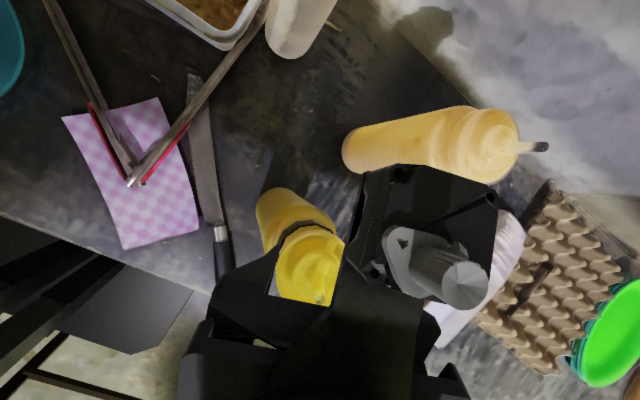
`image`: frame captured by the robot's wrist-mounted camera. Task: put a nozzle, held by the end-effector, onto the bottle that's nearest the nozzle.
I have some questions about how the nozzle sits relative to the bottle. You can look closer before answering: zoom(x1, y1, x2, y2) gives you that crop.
zoom(220, 180, 380, 340)
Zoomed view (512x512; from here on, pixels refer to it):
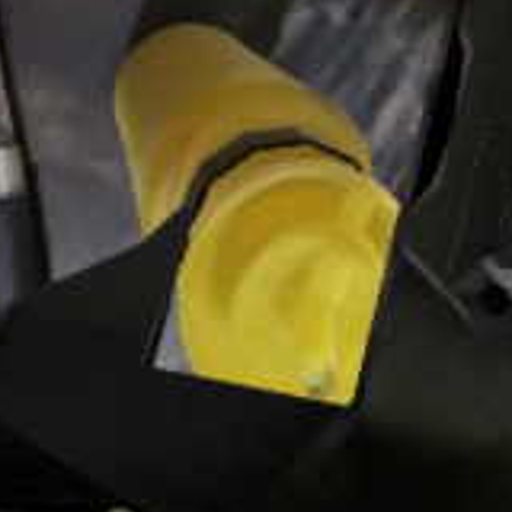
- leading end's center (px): x=300, y=278
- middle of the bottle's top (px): x=289, y=242
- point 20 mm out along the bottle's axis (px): x=311, y=274
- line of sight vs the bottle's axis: 24.5 degrees
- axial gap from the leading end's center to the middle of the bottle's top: 9 mm
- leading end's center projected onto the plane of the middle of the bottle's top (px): x=291, y=263
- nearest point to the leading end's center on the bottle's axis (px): x=298, y=255
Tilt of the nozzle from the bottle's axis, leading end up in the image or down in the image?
down
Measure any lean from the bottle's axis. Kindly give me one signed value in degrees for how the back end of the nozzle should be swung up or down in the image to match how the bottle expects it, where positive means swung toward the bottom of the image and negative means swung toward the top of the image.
+3.7°
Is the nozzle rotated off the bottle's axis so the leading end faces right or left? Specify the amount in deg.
right, 10.4 degrees
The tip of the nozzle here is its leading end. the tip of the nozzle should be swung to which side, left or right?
left
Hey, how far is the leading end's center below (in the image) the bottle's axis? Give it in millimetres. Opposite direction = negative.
5
